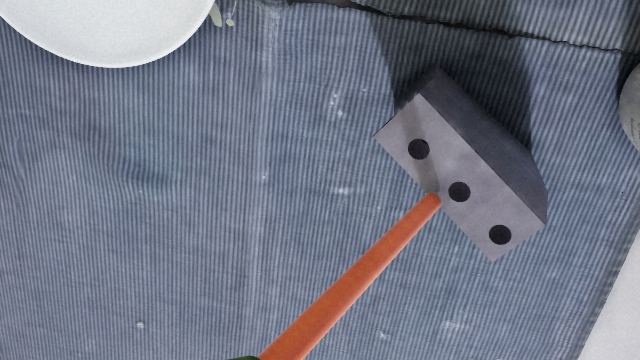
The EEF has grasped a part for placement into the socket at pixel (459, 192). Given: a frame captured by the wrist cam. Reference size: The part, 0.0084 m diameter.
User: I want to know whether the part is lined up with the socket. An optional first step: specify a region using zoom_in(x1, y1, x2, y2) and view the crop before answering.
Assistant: zoom_in(380, 150, 480, 250)
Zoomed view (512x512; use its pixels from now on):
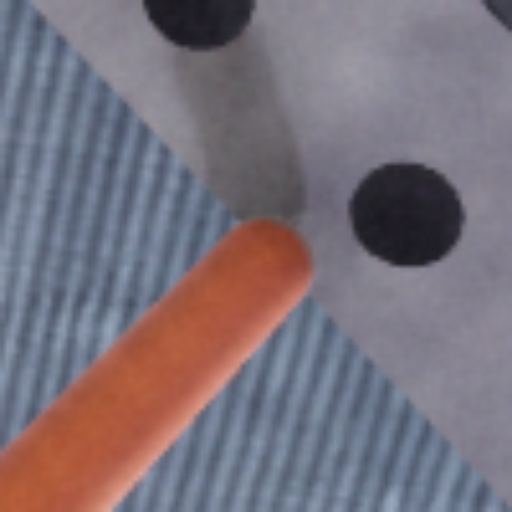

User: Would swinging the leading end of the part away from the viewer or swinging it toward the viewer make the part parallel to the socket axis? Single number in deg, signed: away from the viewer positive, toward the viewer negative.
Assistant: -2.4

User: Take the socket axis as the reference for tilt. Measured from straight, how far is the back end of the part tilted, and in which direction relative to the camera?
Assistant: 2.4°, toward the camera

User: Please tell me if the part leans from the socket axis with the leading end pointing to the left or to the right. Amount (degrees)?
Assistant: Right, 6.0°

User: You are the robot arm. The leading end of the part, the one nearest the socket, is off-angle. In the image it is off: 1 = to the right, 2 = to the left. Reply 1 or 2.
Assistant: 1

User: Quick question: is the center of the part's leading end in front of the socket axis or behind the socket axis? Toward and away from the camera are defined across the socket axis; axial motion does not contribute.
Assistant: Behind
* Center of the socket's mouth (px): [406, 215]
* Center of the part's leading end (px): [270, 259]
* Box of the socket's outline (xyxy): [349, 161, 464, 267]
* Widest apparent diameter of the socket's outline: 115 px
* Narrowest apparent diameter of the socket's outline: 104 px
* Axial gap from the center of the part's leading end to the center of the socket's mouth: 3 mm
